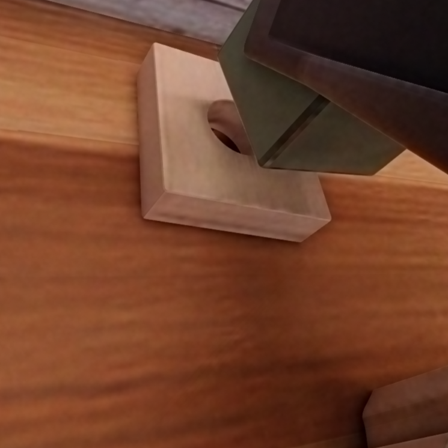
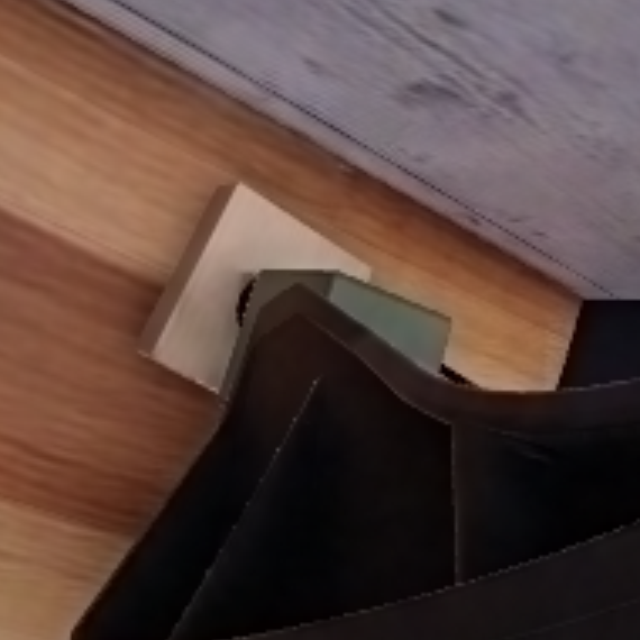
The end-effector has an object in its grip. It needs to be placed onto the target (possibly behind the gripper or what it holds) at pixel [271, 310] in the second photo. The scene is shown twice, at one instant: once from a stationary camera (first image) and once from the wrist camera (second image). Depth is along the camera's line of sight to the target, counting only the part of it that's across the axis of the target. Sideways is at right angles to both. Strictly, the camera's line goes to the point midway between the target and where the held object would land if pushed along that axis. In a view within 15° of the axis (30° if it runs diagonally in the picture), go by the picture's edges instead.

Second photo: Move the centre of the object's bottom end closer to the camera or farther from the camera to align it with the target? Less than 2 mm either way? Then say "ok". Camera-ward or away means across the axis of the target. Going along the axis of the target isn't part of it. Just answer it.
ok

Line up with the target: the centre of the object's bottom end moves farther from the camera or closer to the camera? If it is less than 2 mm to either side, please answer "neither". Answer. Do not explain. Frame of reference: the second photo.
neither

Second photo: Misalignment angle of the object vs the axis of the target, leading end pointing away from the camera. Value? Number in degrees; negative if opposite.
0

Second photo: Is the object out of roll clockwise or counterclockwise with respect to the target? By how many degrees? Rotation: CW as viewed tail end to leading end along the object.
8° counterclockwise

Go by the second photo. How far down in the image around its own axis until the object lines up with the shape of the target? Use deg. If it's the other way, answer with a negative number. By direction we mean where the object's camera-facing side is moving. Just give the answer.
-8

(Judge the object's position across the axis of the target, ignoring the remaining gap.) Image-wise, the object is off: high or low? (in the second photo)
Low

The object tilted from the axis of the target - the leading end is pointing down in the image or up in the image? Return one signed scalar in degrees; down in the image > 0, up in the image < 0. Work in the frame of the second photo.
1

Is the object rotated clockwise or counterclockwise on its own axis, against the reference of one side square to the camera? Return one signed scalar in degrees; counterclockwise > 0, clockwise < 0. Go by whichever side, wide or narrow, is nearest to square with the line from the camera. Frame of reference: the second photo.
-6

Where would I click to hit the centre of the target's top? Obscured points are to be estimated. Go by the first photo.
x=239, y=125

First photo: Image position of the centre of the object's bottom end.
x=291, y=115

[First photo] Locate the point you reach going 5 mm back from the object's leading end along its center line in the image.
x=306, y=100

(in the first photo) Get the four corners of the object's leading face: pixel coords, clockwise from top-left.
x=213, y=54, x=316, y=76, x=373, y=179, x=257, y=171

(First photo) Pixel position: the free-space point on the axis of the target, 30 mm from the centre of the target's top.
x=318, y=33

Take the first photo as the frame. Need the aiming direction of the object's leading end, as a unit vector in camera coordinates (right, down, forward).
[-0.43, 0.63, 0.65]

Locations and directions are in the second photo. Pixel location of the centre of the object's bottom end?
x=294, y=355

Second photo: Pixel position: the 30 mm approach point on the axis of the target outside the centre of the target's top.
x=344, y=320

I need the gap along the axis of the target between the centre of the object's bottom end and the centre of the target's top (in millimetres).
15

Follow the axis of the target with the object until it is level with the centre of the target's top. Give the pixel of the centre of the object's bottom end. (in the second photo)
x=261, y=347

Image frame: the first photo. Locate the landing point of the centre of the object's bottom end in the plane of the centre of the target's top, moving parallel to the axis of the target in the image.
x=252, y=156

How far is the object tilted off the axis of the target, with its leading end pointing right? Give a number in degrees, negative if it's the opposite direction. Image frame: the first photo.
1
